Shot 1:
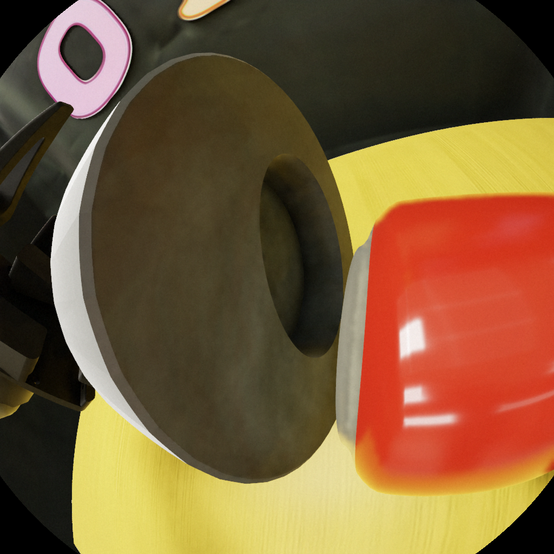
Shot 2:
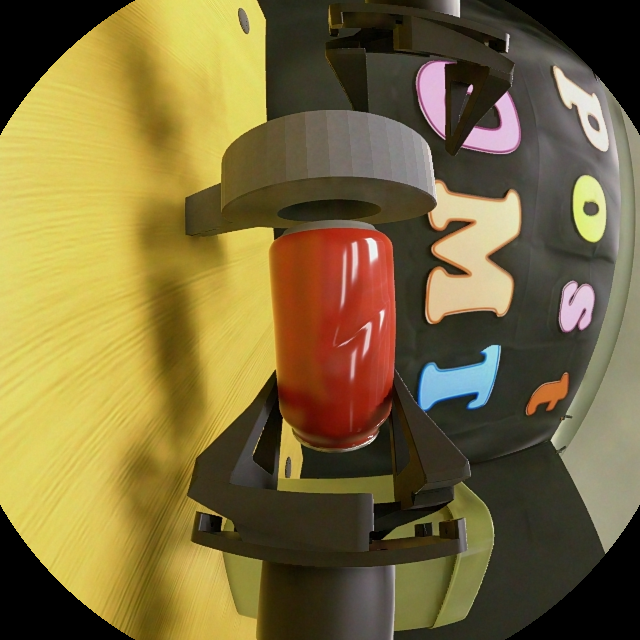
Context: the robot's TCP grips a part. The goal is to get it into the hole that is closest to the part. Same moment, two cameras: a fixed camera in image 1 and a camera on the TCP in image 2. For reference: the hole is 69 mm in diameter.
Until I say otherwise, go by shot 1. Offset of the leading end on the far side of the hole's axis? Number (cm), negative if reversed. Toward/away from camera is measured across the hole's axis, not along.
-1.76
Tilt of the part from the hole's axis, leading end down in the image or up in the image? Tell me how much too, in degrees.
4 deg up
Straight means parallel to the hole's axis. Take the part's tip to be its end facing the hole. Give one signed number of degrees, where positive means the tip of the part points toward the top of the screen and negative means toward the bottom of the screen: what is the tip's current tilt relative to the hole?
4
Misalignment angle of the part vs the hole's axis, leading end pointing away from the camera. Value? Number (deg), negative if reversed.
2
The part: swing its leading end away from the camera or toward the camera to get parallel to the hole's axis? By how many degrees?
2 deg toward
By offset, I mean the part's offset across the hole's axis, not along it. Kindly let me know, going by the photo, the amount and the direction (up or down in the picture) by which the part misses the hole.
Down, 27.6 mm
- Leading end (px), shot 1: (364, 346)
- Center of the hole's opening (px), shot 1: (316, 253)
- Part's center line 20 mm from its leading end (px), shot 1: (444, 346)
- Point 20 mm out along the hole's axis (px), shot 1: (375, 244)
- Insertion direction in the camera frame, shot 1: [-0.86, 0.11, 0.49]
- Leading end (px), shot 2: (329, 229)
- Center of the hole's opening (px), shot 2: (329, 212)
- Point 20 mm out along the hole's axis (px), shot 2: (330, 241)
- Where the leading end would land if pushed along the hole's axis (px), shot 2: (327, 200)
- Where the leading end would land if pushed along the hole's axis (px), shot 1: (302, 346)
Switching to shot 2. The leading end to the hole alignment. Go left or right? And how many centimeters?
0.05 cm right
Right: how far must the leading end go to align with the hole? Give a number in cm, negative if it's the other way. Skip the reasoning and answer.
0.05
